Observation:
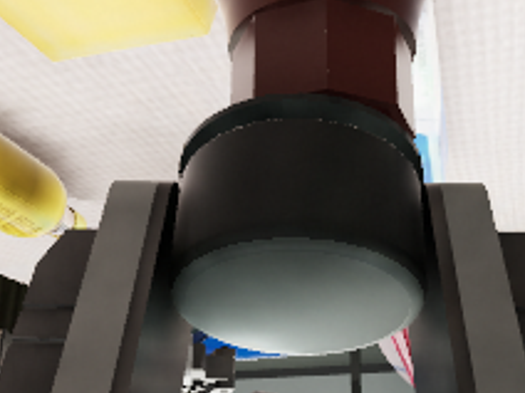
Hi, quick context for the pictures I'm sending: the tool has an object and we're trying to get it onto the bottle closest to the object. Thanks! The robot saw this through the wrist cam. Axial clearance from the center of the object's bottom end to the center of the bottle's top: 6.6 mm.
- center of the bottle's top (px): [323, 137]
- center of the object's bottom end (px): [301, 178]
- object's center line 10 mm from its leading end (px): [299, 247]
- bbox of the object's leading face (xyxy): [179, 92, 423, 242]
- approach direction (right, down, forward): [-0.01, -0.95, 0.30]
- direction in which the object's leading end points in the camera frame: [0.01, -0.86, 0.51]
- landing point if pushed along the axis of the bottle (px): [301, 130]
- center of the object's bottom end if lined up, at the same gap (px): [323, 184]
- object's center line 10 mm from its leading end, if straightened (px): [301, 255]
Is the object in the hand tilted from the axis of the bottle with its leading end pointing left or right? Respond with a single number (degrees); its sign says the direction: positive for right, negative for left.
+1.2
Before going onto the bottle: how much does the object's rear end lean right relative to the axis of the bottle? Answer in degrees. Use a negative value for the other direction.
-1.2
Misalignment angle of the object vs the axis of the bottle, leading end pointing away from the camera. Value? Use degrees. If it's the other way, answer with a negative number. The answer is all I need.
+13.5
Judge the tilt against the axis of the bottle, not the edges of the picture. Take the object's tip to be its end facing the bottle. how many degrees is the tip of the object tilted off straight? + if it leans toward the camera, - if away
-13.5°
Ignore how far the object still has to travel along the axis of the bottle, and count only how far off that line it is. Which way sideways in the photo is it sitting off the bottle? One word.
left
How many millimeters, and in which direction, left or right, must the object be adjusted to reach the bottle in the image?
2.7 mm, right
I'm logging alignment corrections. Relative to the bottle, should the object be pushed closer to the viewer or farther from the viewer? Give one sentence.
It should be pushed farther from the viewer.
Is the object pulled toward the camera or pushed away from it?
pulled
